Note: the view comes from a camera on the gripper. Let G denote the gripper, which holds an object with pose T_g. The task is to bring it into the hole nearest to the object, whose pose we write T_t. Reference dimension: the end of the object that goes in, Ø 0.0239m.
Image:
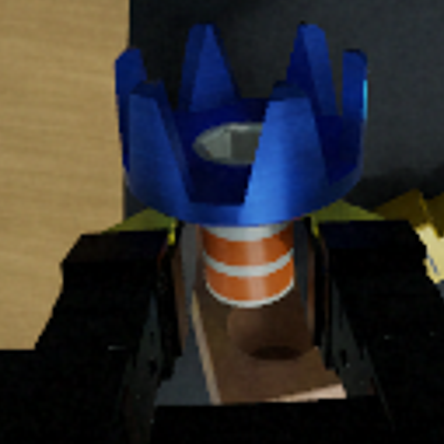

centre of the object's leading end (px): (250, 278)
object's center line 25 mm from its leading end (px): (245, 200)
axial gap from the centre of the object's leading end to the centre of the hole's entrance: 17 mm

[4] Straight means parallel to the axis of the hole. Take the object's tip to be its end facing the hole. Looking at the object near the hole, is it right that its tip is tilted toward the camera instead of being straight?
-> Yes

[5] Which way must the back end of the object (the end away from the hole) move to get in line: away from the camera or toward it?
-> Toward it

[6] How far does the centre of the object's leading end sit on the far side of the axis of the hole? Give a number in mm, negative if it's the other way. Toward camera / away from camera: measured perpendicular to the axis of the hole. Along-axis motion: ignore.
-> 2
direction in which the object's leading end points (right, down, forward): [0.02, 0.89, 0.46]
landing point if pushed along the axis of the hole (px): (252, 320)
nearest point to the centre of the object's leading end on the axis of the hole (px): (275, 281)
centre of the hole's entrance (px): (276, 323)
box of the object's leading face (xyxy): [206, 253, 294, 307]
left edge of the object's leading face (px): (206, 279)
